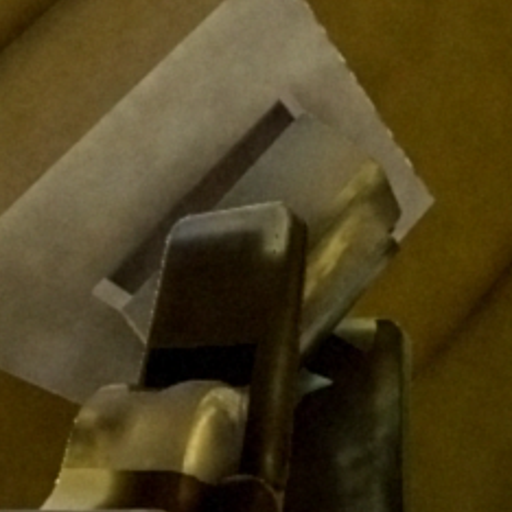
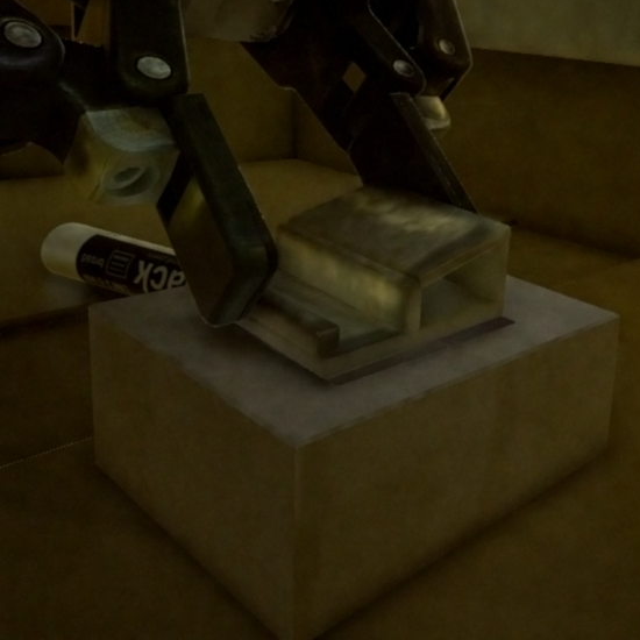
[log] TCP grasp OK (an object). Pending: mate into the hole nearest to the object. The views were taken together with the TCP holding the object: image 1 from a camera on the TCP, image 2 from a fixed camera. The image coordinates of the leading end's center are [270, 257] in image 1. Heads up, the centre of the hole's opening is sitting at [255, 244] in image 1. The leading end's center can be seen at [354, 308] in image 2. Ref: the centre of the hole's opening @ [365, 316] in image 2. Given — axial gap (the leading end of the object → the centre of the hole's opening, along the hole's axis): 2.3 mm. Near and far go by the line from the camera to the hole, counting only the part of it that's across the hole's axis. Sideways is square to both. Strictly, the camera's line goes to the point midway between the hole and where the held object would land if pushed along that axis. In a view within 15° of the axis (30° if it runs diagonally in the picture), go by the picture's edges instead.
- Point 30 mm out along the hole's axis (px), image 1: [362, 353]
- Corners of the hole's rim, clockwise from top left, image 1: [288, 89], [380, 209], [228, 378], [89, 292]
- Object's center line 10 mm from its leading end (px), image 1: [304, 289]
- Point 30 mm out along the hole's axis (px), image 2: [369, 172]
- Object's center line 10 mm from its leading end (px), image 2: [356, 261]
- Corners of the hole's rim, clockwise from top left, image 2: [204, 309], [384, 268], [517, 322], [337, 386]
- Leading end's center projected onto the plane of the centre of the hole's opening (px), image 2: [354, 319]
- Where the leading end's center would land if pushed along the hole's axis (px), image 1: [263, 250]
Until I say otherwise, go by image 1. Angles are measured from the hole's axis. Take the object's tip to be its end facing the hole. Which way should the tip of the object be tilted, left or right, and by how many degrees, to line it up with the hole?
Right, 2 degrees
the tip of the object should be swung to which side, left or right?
right
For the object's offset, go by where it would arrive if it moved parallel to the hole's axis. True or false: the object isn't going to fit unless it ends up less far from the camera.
True
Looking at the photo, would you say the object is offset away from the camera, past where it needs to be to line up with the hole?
Yes
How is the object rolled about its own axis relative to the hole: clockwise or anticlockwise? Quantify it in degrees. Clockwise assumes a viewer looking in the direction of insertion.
0°
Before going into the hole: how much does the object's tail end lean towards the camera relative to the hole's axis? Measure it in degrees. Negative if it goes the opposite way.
-1
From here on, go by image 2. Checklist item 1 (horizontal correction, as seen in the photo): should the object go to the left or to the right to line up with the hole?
Right
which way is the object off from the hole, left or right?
left
